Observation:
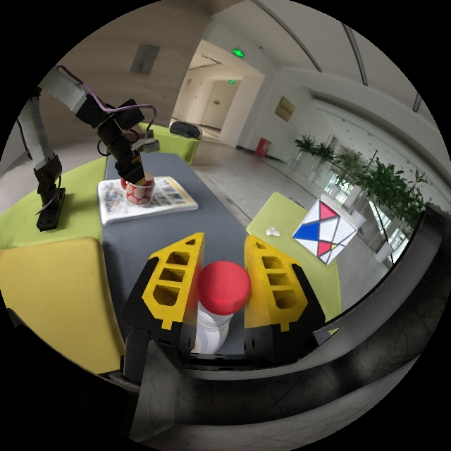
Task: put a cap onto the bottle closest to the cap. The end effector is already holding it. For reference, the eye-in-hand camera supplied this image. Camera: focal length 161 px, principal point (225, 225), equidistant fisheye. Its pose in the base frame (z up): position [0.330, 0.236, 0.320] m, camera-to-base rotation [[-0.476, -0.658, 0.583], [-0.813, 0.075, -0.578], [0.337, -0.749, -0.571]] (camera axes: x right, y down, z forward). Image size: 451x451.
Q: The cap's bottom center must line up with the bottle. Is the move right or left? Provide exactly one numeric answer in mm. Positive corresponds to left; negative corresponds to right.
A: +0.1

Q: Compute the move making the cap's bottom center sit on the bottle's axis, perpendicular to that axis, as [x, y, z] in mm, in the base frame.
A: [-2.1, 1.4, 0.0]

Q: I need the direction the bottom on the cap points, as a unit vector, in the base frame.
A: [-0.15, -0.21, -0.97]

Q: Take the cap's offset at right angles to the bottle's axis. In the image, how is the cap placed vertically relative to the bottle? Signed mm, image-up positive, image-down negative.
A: +2.5 mm

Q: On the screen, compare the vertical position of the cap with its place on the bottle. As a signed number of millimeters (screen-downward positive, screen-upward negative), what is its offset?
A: -2.5 mm
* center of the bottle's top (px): (216, 304)
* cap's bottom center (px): (222, 293)
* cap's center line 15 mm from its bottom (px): (224, 281)
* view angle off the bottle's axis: 29°
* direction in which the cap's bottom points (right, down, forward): [-0.08, 0.80, 0.59]
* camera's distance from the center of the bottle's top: 11.6 cm
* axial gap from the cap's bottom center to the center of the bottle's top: 13.0 mm
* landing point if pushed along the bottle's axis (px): (216, 301)
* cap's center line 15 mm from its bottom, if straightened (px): (231, 282)
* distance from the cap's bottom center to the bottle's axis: 2.5 mm
